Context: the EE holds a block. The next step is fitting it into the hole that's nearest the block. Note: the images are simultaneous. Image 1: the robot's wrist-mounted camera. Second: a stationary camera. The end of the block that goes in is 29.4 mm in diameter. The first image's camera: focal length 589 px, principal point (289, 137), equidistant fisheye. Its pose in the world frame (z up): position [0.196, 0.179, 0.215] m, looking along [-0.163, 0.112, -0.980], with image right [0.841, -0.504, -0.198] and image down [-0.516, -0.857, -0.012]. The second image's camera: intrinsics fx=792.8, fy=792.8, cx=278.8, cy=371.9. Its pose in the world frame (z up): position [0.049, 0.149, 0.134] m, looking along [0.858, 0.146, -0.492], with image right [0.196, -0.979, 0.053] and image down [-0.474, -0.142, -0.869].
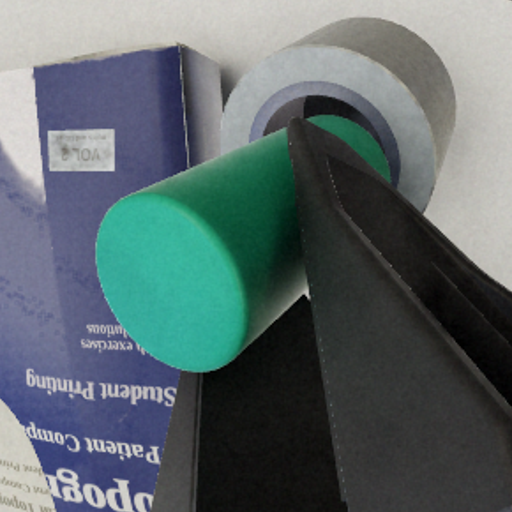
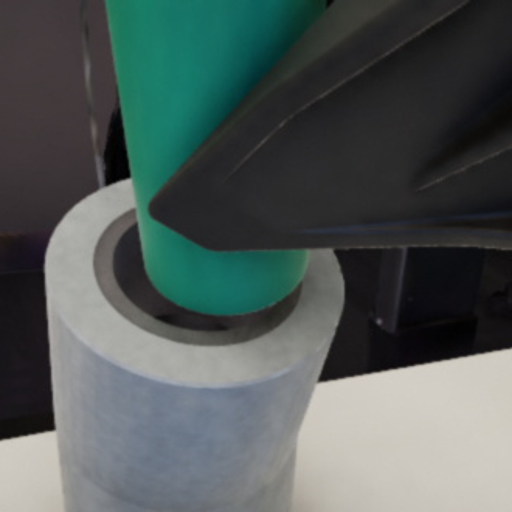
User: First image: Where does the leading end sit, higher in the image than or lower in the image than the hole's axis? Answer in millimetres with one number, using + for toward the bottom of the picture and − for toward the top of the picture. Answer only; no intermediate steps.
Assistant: 2.8

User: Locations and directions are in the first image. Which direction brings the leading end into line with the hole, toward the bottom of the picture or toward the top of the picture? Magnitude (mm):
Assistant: up, 2.8 mm

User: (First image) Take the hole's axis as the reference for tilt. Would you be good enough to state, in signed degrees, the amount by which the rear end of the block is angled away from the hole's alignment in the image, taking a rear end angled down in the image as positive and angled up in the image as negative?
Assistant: -6°

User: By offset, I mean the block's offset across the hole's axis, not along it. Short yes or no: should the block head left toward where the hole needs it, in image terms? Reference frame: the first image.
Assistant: Yes

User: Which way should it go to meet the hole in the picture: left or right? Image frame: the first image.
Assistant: Left

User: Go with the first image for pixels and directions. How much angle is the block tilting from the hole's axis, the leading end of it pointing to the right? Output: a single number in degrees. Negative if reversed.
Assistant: 7

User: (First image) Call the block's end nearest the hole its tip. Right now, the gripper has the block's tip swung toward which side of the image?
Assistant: Right
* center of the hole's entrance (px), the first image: (321, 159)
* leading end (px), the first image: (332, 176)
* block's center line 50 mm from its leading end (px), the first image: (203, 258)
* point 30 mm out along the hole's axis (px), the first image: (271, 216)
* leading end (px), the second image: (226, 258)
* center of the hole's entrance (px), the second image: (200, 266)
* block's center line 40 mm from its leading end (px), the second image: (215, 46)
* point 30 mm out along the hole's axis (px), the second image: (220, 124)
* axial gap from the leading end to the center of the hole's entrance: 2.6 mm
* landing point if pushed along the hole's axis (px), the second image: (224, 269)
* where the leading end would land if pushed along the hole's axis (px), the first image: (335, 172)
